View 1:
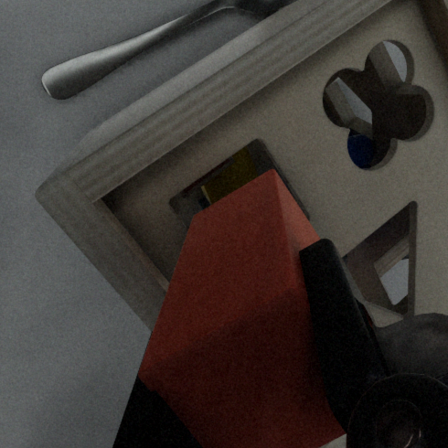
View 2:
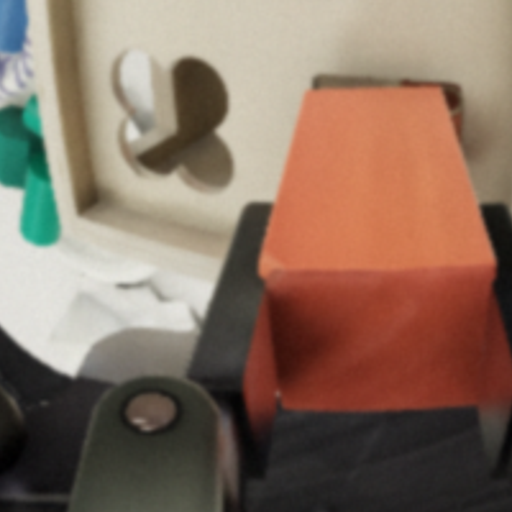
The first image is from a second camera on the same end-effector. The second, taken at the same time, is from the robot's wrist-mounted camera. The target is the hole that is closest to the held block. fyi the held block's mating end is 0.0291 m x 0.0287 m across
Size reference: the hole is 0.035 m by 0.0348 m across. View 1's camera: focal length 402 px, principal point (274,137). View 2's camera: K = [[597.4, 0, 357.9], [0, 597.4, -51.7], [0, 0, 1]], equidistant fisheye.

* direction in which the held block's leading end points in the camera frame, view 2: [0.01, -0.15, 0.99]
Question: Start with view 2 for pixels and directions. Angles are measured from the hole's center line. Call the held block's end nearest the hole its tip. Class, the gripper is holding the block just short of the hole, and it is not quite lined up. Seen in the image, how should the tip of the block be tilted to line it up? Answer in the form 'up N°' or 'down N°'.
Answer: down 4°
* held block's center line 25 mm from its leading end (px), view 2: (376,210)
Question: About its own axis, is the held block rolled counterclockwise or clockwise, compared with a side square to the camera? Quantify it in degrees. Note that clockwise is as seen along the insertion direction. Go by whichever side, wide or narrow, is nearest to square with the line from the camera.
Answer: 0°
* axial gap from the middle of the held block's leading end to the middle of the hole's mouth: 7.8 mm
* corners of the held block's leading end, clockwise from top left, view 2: (303,88), (441,83), (439,199), (312,204)
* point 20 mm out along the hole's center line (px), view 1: (263,232)
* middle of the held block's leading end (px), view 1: (258,228)
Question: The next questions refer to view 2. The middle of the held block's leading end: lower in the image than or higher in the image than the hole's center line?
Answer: higher
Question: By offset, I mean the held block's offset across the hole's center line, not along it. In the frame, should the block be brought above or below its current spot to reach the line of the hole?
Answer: Below
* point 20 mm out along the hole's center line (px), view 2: (358,188)
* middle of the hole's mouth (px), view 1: (243,211)
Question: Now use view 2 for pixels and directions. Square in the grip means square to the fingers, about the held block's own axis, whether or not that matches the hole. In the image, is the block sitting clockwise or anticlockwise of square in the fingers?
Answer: anticlockwise
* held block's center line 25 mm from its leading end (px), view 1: (259,274)
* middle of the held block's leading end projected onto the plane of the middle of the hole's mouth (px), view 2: (384,134)
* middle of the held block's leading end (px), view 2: (374,147)
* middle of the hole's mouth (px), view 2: (385,150)
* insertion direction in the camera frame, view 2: [0.31, -0.08, 0.95]
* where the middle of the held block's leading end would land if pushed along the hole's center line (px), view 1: (251,220)
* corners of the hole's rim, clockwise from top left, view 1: (165,202), (259,136), (312,219), (228,285)
